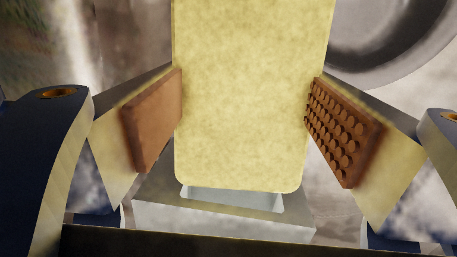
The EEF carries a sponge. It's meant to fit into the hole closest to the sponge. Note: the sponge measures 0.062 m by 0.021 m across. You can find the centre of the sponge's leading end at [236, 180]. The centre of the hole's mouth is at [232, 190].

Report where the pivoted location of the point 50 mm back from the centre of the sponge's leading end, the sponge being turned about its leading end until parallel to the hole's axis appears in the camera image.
[252, 92]

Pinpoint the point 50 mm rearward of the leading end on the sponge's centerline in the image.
[244, 86]

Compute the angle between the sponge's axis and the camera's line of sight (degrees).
58°

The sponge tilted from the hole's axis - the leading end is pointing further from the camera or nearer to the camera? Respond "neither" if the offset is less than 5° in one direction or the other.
nearer

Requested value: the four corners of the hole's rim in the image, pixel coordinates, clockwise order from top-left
[188, 171], [279, 185], [285, 213], [178, 197]

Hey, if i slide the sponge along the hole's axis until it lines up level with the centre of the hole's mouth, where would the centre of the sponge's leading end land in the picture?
[231, 205]

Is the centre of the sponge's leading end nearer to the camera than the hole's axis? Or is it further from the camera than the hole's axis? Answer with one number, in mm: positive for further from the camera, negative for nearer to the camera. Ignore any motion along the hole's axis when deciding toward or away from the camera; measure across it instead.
-11.8

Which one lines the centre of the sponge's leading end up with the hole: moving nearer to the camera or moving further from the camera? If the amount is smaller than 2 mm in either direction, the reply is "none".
further

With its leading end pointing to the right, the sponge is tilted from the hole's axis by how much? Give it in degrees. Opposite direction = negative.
5

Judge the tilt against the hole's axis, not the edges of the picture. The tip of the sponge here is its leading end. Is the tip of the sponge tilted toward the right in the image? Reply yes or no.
yes

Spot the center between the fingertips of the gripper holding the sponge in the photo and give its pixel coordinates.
[243, 85]

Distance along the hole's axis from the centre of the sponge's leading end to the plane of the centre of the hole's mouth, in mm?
20.5 mm

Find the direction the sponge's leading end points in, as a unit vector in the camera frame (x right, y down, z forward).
[-0.06, 0.96, 0.29]

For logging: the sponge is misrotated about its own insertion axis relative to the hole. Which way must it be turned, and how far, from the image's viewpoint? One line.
clockwise 2 degrees

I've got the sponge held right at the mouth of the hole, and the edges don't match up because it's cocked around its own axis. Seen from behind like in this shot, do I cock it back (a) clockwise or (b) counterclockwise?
a

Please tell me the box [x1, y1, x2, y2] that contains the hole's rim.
[178, 171, 285, 213]
